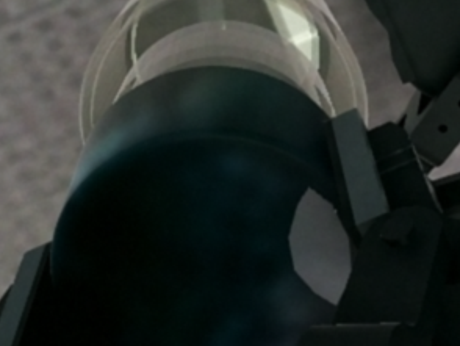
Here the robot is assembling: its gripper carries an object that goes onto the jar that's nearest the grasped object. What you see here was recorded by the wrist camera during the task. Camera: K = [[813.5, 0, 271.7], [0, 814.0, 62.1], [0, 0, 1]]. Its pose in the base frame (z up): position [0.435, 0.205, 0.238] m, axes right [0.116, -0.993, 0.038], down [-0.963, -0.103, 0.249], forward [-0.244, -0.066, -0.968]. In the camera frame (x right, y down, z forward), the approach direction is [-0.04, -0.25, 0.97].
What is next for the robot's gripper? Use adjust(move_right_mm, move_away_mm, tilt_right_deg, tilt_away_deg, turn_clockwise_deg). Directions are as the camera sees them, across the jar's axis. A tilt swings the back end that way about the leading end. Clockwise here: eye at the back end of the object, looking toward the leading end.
adjust(0.8, -3.4, -1, -9, 0)

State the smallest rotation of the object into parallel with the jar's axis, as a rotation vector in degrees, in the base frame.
[-1, 9, 0]

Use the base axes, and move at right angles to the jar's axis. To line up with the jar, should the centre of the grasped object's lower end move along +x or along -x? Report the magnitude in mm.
3.5 mm +x

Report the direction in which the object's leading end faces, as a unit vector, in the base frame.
[0.16, 0.02, -0.99]

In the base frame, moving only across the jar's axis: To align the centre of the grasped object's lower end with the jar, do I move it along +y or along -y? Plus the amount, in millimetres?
0.7 mm -y
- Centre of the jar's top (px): (221, 166)
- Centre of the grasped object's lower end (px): (216, 191)
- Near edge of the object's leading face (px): (224, 65)
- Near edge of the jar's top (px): (229, 44)
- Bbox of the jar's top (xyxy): [96, 45, 345, 278]
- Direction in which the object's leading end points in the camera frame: [-0.04, -0.40, 0.92]
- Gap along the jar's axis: 6.0 mm
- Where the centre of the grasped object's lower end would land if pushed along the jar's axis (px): (217, 180)
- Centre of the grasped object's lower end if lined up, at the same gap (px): (221, 177)
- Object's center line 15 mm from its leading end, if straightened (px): (214, 222)
